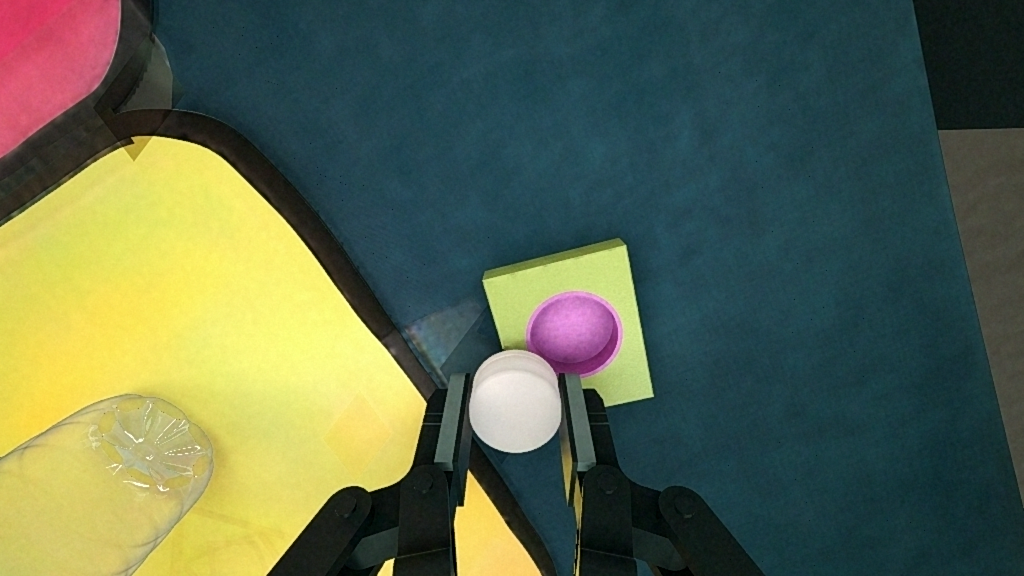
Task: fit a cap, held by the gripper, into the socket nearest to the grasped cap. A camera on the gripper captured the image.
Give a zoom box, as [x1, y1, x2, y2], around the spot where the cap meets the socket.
[310, 180, 660, 530]
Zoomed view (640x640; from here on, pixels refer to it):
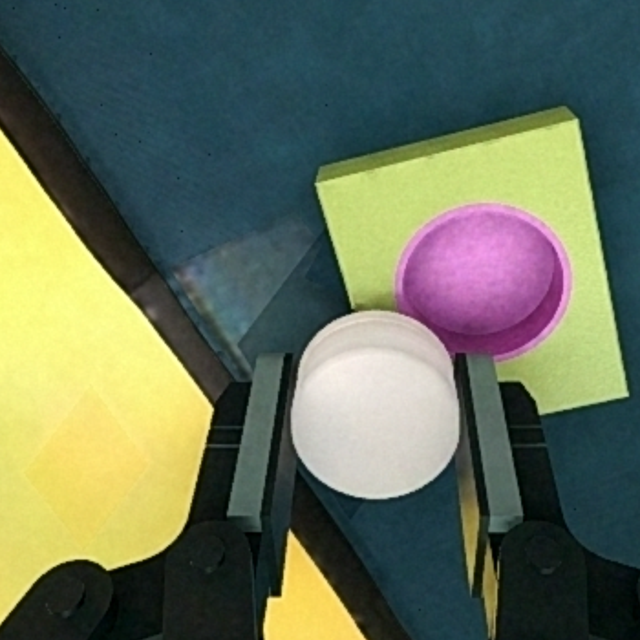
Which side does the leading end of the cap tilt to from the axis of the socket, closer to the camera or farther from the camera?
farther
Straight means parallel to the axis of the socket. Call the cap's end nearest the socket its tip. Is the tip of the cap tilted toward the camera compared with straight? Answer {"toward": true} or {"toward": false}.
{"toward": false}
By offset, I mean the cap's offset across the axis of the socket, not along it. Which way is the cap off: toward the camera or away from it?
Away from the camera, 12 mm.
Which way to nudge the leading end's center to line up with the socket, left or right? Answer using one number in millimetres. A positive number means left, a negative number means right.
-24
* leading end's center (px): [375, 382]
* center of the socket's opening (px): [482, 286]
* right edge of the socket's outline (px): [563, 278]
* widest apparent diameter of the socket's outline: 162 px
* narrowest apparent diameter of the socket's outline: 145 px
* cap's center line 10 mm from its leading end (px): [375, 408]
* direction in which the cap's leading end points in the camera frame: [0.01, -0.28, 0.96]
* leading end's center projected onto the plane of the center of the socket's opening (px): [376, 347]
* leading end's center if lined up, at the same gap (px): [491, 317]
